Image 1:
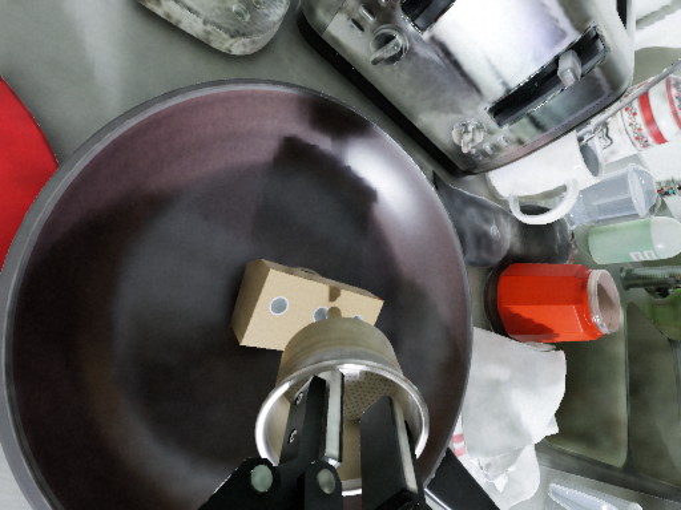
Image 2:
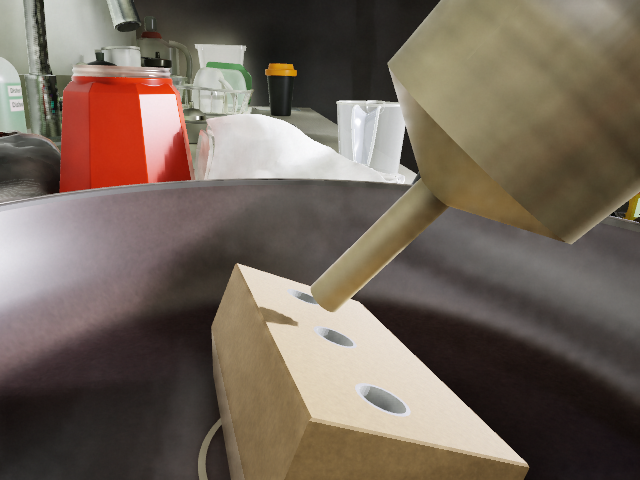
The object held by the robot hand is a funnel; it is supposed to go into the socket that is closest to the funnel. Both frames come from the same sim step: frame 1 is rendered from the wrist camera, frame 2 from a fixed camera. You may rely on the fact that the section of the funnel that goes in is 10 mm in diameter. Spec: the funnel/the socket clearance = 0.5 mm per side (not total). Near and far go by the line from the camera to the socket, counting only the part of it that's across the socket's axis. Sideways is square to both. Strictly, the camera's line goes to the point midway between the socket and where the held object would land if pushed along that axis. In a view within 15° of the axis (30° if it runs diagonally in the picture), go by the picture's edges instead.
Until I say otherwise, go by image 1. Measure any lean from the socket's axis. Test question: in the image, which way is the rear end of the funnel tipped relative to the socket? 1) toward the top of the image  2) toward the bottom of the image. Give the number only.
2
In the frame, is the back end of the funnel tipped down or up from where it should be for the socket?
down
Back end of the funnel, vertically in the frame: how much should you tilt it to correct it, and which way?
21°, up
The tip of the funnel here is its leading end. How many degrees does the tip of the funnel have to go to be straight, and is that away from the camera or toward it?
17°, toward the camera
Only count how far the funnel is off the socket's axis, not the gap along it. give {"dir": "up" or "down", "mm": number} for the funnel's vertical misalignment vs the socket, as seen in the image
{"dir": "up", "mm": 6.9}
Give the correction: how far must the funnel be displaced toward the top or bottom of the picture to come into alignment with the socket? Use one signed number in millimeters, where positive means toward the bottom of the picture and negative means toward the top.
+6.9 mm
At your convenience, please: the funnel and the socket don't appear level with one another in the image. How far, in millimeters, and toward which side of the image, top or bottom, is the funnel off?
Toward the top, 6.9 mm
